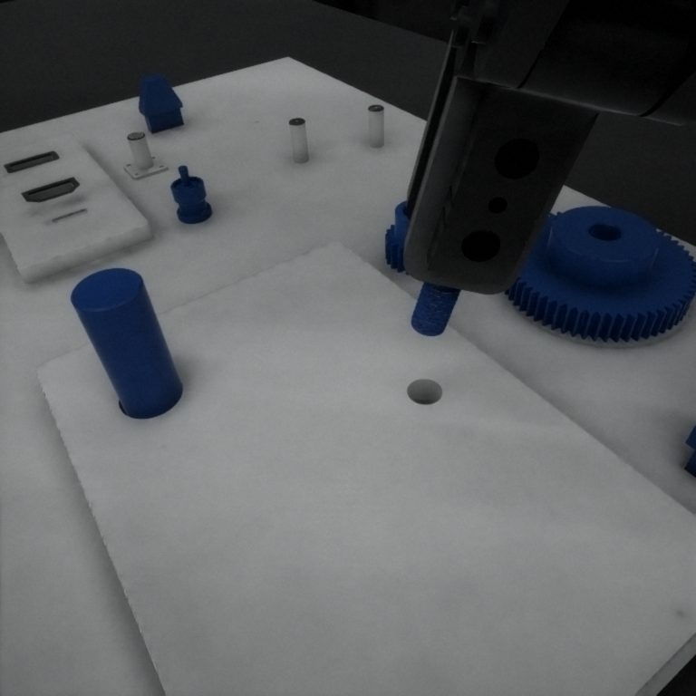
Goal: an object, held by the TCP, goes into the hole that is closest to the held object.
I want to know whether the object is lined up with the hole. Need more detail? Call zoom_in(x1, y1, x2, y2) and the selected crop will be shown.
zoom_in(330, 300, 500, 470)
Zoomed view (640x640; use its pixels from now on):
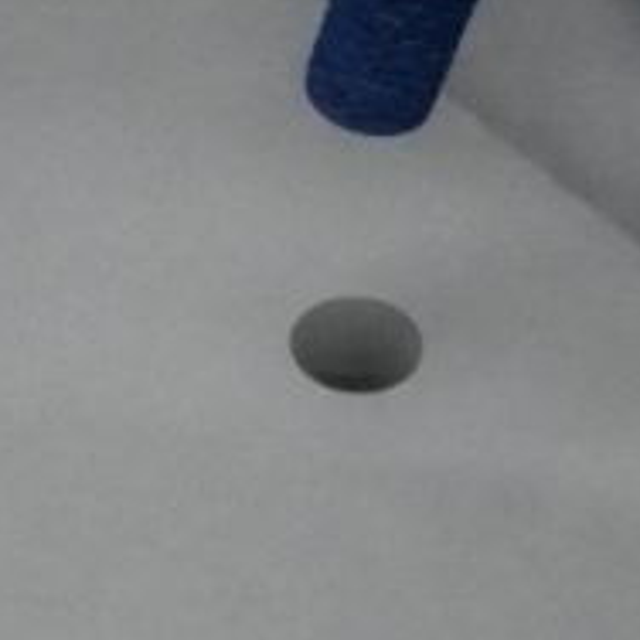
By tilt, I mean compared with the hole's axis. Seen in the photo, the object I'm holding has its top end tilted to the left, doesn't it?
No
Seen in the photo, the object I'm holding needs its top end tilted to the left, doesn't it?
Yes
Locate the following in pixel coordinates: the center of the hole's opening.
(356, 342)
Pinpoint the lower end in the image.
(367, 92)
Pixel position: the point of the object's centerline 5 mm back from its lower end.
(388, 32)
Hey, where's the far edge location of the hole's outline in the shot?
(359, 295)
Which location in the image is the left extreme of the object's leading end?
(302, 78)
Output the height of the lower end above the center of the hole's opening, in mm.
23.1 mm
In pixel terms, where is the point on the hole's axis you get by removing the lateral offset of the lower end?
(370, 92)
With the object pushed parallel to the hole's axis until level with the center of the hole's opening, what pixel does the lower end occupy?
(353, 342)
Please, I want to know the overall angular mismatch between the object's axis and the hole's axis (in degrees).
13°
